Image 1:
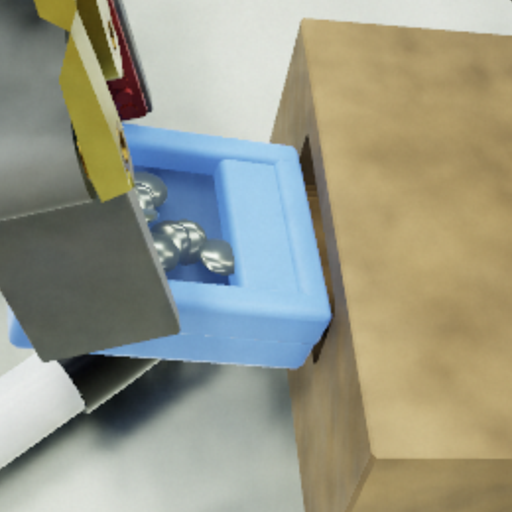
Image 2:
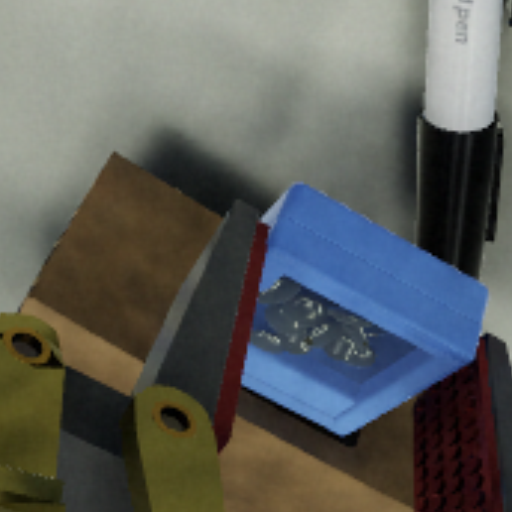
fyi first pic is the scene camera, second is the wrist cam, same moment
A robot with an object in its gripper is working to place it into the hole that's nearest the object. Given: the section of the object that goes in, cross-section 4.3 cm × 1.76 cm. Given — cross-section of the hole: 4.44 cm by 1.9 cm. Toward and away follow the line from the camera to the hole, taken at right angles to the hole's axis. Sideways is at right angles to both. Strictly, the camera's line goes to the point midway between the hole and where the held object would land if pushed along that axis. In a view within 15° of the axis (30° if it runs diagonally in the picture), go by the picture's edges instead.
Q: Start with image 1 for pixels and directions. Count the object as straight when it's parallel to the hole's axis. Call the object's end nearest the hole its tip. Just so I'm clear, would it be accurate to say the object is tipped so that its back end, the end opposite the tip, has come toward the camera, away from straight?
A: Yes
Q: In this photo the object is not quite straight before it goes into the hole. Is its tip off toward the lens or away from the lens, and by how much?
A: Away from the lens, 7°
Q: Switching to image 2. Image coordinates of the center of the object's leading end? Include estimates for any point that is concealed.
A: [270, 363]
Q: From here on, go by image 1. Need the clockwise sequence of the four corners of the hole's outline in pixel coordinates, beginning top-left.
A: [307, 129], [336, 309], [314, 370], [289, 193]
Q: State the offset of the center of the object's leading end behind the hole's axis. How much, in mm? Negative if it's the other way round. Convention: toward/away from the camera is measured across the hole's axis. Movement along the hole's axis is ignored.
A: -3.7
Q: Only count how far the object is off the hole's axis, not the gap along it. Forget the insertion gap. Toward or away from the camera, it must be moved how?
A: Away from the camera
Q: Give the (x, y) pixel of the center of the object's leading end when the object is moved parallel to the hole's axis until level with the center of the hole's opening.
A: [315, 256]
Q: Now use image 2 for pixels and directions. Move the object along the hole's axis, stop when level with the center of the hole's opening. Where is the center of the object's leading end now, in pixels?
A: [265, 368]
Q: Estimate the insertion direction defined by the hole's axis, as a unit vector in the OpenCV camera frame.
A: [-0.55, 0.51, 0.66]
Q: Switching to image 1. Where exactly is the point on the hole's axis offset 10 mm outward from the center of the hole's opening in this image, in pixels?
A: [259, 244]
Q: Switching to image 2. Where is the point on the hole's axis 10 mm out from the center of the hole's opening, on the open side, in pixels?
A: [303, 352]
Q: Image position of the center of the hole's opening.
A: [281, 370]
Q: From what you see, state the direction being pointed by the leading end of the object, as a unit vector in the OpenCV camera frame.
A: [-0.49, 0.43, 0.76]
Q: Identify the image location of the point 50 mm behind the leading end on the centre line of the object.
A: [377, 277]
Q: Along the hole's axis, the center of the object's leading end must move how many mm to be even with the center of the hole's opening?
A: 2.7 mm
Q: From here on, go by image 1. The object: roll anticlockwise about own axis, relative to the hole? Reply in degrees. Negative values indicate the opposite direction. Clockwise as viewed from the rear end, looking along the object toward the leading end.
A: 1
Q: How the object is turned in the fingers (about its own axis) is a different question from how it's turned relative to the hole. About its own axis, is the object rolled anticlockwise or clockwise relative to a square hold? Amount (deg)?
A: Clockwise, 1 degree
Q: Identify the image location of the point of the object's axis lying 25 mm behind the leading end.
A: [173, 241]
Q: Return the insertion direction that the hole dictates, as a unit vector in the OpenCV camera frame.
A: [0.97, 0.04, 0.24]
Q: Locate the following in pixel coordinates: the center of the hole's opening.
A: [310, 246]
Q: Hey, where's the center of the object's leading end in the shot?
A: [301, 255]
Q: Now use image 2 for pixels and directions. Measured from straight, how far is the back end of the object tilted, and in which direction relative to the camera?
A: 8°, toward the camera
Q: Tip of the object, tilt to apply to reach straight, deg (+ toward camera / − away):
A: 8°
